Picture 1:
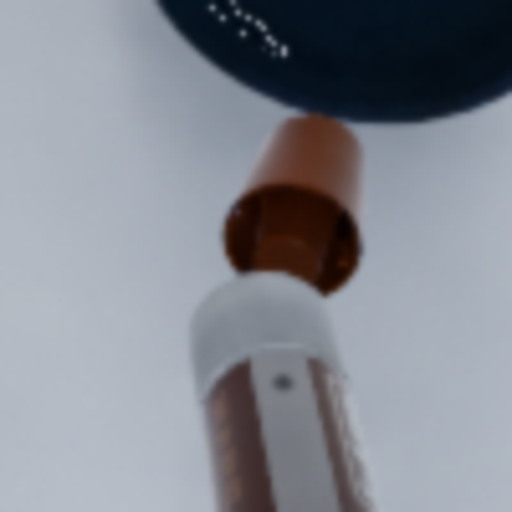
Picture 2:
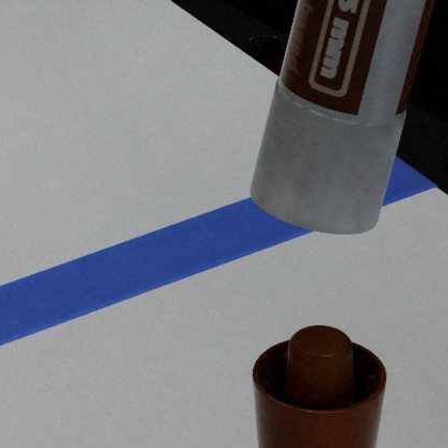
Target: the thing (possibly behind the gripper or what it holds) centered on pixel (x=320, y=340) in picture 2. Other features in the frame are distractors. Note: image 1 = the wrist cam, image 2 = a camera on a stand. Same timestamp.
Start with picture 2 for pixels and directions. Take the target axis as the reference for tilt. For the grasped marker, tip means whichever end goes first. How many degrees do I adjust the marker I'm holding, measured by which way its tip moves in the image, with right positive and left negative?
12°
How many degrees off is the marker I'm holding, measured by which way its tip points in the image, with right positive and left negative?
-12°
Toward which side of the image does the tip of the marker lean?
Left
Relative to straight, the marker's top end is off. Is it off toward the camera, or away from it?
away
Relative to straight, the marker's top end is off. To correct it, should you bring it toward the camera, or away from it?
toward
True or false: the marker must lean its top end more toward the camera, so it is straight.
True
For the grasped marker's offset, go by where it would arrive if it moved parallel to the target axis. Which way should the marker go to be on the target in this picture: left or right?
right
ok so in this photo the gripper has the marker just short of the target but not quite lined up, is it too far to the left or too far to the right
too far to the left
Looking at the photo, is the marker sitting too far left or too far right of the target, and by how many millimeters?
Too far left, 2 mm
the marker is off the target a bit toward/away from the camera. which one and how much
away, 3 mm
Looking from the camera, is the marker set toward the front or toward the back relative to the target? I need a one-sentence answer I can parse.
It is set toward the back.
